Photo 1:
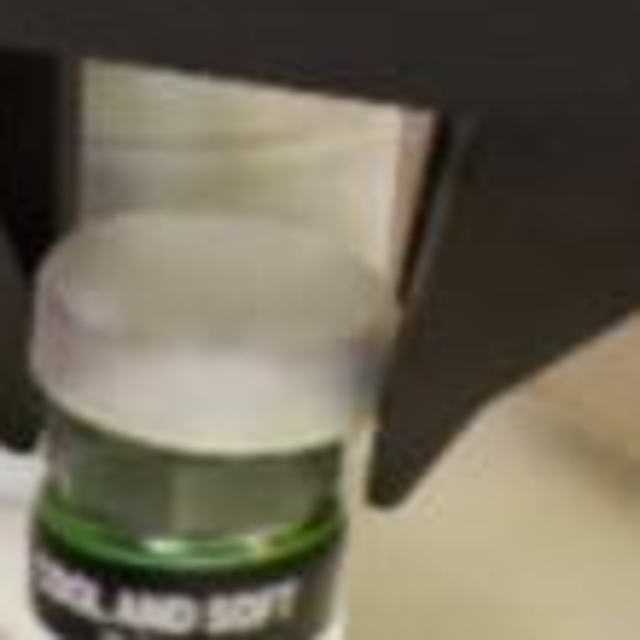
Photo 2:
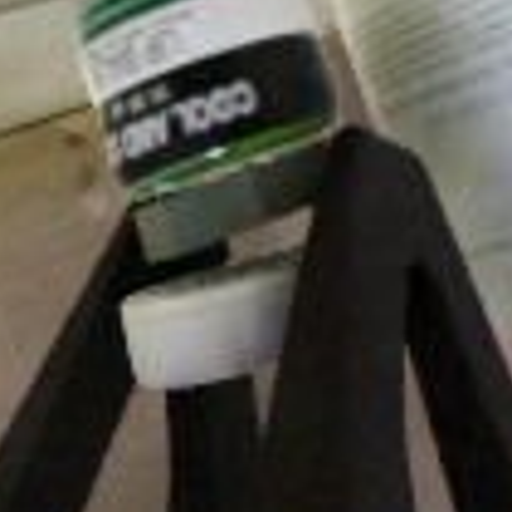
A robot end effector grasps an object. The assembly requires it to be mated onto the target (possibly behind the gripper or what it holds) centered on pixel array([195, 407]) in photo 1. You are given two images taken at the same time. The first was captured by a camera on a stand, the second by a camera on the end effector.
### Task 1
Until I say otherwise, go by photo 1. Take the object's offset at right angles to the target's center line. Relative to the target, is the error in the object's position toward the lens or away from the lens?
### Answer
Toward the lens
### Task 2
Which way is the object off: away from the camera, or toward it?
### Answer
toward
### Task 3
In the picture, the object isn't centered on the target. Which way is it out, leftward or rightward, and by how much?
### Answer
Rightward, 1 mm
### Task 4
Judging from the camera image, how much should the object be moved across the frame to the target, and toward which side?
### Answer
1 mm toward the left
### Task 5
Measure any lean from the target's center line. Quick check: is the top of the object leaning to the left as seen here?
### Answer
No.
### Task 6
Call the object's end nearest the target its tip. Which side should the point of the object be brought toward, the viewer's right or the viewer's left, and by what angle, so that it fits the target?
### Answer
The viewer's right, 3°
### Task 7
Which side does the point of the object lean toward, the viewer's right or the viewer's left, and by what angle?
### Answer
The viewer's left, 3°
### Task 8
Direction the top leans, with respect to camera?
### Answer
Toward the camera.
